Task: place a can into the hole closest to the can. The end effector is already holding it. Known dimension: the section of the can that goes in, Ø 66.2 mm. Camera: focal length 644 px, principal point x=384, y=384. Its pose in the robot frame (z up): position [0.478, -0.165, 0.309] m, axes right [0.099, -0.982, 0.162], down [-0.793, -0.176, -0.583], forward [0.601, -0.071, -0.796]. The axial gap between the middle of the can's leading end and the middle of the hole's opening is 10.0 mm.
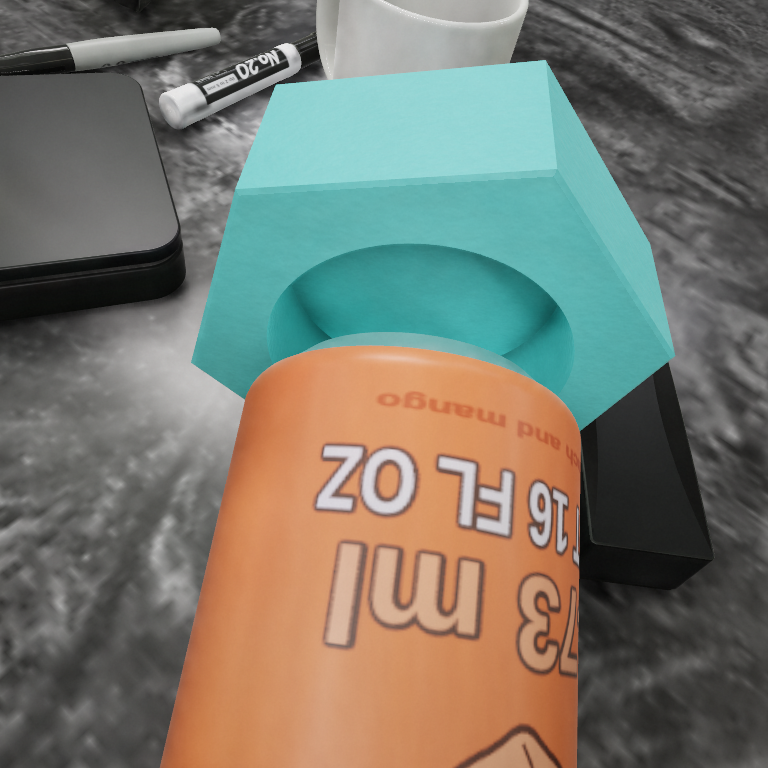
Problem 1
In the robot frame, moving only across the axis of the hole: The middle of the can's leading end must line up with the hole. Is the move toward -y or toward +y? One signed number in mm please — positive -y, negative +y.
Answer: 0.6
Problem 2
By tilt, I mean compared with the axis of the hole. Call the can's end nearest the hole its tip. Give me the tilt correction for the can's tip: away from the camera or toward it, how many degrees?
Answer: Away from the camera, 14°
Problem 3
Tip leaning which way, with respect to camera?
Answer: Toward the camera.
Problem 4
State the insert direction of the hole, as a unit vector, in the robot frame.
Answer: [1.00, 0.00, 0.00]
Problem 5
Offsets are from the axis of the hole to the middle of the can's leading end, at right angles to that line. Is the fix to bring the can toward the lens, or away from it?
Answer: Away from the lens, 3.5 mm.
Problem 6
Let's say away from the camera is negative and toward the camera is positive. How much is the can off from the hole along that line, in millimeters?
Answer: +3.5 mm
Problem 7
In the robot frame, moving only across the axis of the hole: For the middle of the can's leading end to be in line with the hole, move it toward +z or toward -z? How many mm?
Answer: -z, 3.5 mm
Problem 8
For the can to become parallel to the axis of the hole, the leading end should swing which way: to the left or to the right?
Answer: left
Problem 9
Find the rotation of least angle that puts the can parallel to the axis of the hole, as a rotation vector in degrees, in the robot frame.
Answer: [0, 14, 0]
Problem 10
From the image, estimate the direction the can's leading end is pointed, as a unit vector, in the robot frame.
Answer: [0.97, 0.00, 0.24]
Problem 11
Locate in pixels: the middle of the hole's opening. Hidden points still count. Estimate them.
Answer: x=417, y=361
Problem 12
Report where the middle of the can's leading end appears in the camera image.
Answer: x=414, y=388
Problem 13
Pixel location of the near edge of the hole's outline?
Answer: x=427, y=244
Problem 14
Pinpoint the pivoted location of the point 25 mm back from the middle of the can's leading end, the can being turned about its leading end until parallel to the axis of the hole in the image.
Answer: x=405, y=496
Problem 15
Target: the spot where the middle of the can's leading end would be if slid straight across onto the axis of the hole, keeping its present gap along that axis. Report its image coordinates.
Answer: x=414, y=398
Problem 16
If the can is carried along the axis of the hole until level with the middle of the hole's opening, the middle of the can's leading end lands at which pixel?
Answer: x=418, y=351
